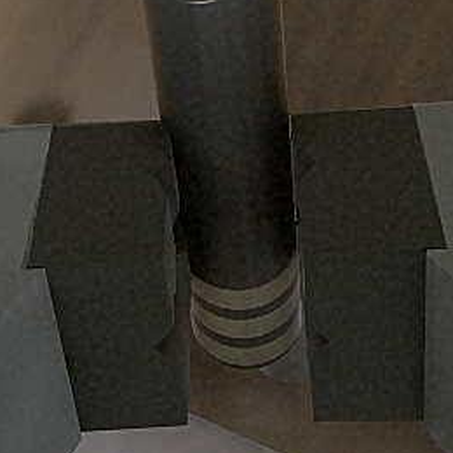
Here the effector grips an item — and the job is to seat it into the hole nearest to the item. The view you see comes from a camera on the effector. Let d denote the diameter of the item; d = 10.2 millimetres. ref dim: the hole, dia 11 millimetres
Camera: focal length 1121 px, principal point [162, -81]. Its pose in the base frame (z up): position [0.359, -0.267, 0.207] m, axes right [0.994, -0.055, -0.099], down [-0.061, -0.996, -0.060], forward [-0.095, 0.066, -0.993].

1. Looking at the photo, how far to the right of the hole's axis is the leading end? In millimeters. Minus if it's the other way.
-5.0

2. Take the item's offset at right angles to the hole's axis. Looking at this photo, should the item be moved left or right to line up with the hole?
It should be moved right.

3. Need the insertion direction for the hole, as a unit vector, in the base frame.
[0.00, -0.90, -0.44]

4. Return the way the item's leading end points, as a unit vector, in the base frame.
[0.00, -0.78, -0.63]

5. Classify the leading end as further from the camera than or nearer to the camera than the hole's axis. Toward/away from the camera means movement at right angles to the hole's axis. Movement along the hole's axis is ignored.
nearer

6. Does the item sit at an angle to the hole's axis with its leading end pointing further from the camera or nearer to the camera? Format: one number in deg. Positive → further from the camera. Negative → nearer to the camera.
+13

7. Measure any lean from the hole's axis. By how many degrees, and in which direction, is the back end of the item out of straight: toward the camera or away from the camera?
13°, toward the camera

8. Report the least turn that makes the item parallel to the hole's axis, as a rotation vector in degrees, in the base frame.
[-13, 0, 0]

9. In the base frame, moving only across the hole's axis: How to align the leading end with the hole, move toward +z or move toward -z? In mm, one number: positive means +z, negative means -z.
-1.9

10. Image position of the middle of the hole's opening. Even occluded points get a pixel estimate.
[301, 340]

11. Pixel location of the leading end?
[247, 329]

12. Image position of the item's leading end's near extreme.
[250, 378]

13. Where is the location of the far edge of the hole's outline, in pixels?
[297, 300]

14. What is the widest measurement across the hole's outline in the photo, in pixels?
115 px

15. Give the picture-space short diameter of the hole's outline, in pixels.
83 px

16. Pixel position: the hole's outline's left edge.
[244, 342]

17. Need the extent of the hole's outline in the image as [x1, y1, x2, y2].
[244, 300, 359, 383]

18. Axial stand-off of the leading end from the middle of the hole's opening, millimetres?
3.5 mm

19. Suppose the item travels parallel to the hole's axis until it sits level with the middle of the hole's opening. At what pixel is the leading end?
[250, 357]

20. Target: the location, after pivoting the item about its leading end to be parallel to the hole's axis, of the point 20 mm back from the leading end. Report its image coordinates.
[233, 149]
